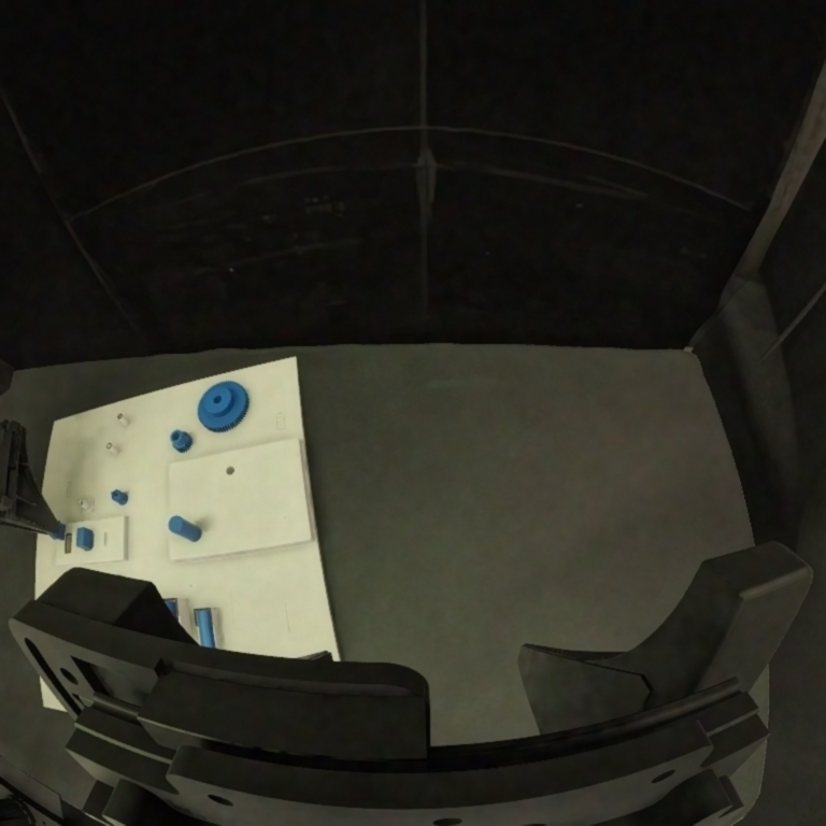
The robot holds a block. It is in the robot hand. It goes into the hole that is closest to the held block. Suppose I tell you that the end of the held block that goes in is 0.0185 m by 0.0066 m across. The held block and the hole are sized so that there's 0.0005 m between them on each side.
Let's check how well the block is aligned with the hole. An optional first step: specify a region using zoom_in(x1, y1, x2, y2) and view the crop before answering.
zoom_in(0, 490, 110, 600)
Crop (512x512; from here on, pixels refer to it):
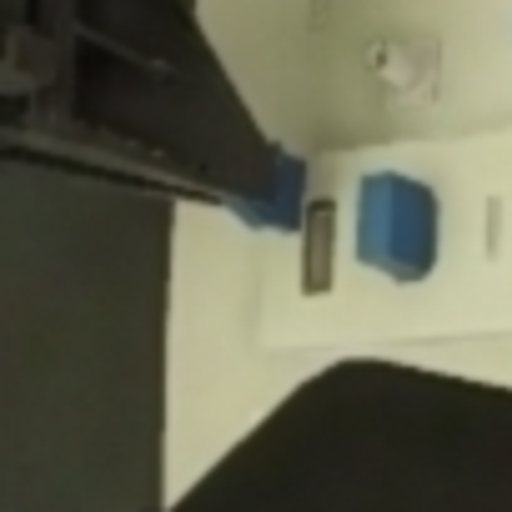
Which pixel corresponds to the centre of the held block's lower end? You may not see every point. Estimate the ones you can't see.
(296, 198)
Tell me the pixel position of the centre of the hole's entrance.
(318, 246)
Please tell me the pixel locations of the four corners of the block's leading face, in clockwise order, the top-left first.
(293, 164), (307, 161), (300, 233), (286, 235)
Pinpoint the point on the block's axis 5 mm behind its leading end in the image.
(281, 192)
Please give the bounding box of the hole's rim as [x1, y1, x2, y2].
[307, 207, 329, 285]
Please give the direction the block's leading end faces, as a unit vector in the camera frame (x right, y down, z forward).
[0.17, 0.47, 0.86]
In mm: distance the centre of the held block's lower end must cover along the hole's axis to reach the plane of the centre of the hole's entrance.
9.5 mm
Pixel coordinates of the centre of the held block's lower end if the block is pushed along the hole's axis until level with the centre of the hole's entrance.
(321, 208)
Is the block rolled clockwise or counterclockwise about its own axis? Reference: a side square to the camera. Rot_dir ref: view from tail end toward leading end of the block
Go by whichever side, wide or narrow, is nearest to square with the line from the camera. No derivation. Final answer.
Counterclockwise
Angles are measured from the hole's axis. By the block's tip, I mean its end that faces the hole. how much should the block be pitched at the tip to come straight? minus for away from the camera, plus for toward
-9°
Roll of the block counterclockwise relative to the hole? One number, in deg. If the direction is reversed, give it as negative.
-2
